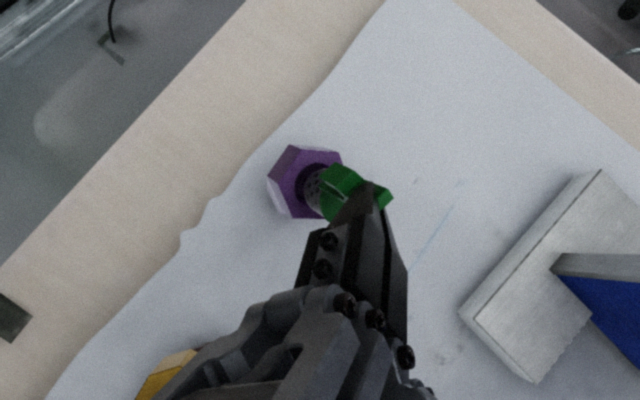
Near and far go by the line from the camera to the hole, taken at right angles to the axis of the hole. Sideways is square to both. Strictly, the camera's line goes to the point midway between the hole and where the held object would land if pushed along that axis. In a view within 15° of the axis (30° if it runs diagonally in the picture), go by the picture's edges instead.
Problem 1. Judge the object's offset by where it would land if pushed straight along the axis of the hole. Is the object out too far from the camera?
Yes
